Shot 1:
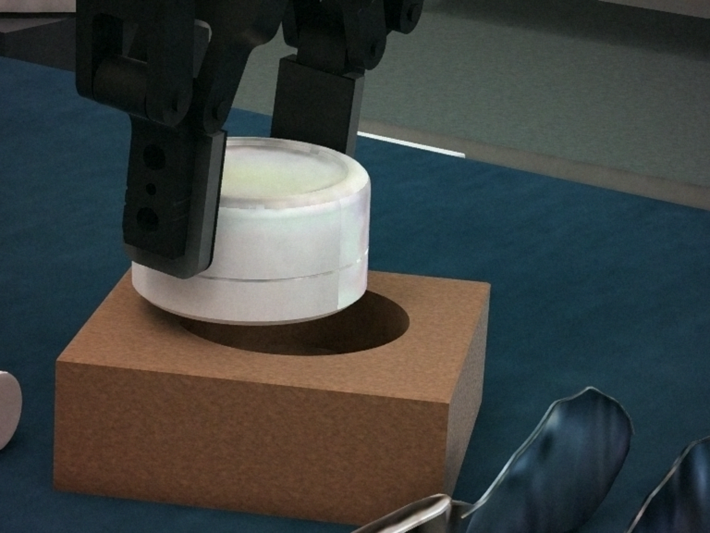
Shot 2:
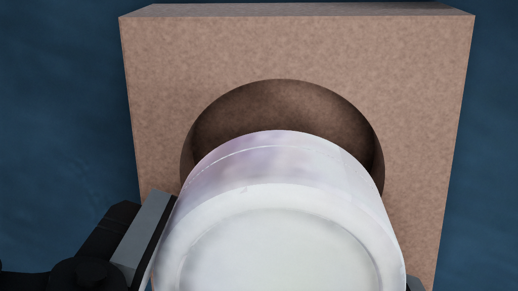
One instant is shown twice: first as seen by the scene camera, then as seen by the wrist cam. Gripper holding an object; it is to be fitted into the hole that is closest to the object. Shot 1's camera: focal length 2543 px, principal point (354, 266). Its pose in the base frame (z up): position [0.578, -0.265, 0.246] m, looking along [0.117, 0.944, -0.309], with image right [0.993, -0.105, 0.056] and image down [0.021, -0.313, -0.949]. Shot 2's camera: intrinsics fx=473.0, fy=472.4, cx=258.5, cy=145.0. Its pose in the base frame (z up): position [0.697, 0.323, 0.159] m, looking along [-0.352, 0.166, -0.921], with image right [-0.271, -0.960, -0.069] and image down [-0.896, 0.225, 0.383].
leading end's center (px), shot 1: (249, 286)
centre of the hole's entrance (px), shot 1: (291, 314)
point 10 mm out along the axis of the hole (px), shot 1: (293, 277)
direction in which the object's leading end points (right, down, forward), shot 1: [-0.04, 0.94, 0.33]
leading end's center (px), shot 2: (278, 222)
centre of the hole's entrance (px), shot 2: (280, 178)
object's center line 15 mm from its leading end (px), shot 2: (278, 253)
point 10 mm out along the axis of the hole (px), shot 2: (279, 194)
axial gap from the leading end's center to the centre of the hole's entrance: 6.2 mm
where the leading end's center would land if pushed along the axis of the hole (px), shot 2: (279, 211)
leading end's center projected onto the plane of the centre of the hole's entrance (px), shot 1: (248, 309)
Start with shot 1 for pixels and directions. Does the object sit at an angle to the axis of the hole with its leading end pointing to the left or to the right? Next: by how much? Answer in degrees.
1.1 degrees right
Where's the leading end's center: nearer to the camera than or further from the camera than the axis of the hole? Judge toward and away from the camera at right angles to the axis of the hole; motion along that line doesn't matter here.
further
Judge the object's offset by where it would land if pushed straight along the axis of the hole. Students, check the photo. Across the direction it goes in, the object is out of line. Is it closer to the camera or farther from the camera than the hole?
Farther
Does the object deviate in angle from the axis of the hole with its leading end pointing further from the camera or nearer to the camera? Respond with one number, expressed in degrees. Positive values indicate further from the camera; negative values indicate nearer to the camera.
1.2
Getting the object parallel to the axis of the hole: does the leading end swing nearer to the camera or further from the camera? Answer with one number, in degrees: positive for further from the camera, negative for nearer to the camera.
-1.2
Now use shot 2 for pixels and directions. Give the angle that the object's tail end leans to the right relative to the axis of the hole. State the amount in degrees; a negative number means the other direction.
1.4
